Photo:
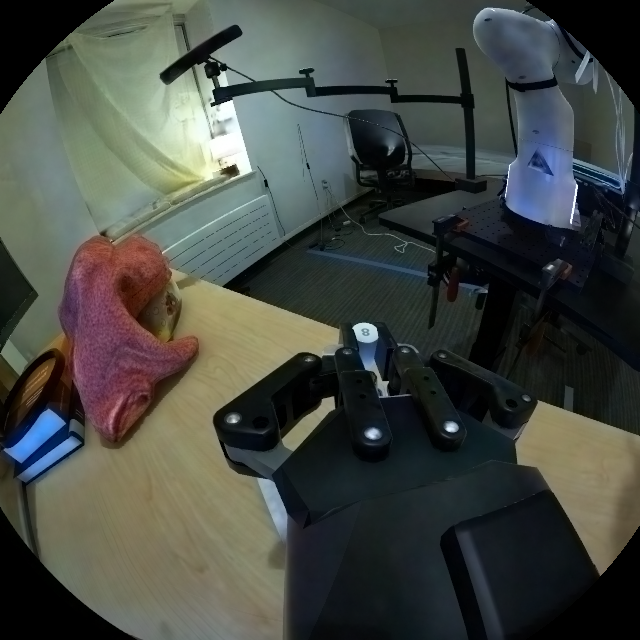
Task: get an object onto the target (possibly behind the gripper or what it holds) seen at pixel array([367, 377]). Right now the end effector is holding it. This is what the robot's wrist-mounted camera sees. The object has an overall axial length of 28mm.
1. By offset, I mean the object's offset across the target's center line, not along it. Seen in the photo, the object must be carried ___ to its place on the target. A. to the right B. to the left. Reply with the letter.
A
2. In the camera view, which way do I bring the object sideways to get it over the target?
To the right
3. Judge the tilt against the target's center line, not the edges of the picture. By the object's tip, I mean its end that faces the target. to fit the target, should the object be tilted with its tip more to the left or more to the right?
right
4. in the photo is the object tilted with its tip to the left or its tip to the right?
left
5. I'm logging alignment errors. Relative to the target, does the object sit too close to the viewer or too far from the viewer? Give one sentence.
It sits too far from the viewer.
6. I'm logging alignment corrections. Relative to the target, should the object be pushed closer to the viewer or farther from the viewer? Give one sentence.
It should be pushed closer to the viewer.
